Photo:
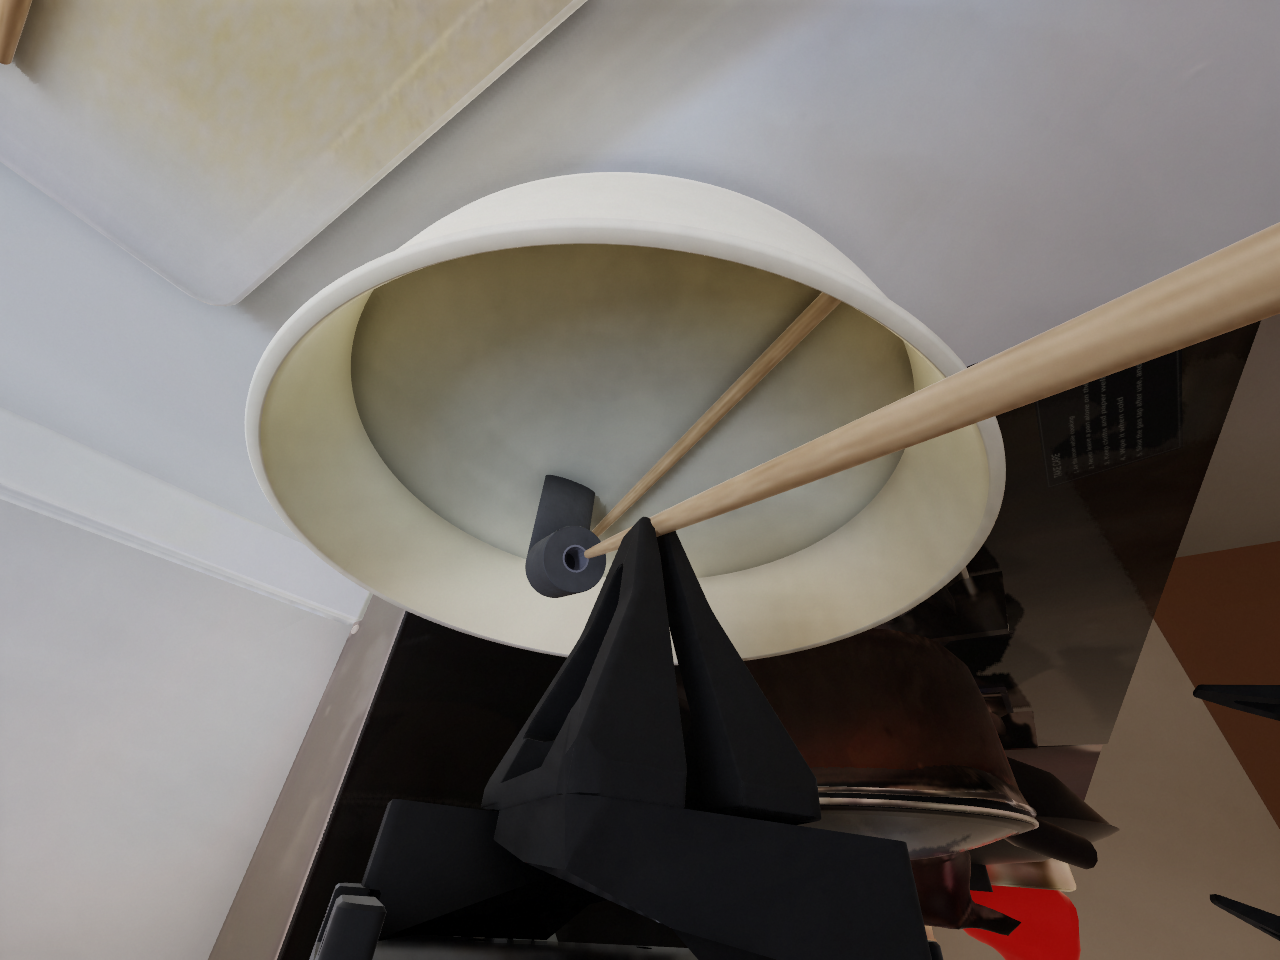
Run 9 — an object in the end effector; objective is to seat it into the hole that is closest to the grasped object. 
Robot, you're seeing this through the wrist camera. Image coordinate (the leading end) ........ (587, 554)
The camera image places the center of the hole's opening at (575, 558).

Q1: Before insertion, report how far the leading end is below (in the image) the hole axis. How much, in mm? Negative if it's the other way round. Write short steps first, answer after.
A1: Leading end at (587, 554), hole at (575, 558)
Gap along the axis ≈ 12.5 mm
Pushed straight in, it lands at (576, 558)
Its miss has a component of 0.5 px toward the bottom of the picture
Scale that way ≈ 2.28 px/mm
Offset = 0.5 / 2.28 = 0.2 mm
Final answer: 0.2
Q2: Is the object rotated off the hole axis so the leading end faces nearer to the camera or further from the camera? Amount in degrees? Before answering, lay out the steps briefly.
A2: If it were straight, the object would be seen about 23° from end-on
It's seen about 19° from end-on
Its tail end leans 23 - 19 = 4° nearer to the camera, so its leading end points further from the camera
Final answer: 4° further
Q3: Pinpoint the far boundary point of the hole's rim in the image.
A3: (586, 554)
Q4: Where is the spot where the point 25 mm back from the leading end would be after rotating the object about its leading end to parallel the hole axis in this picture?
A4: (612, 544)
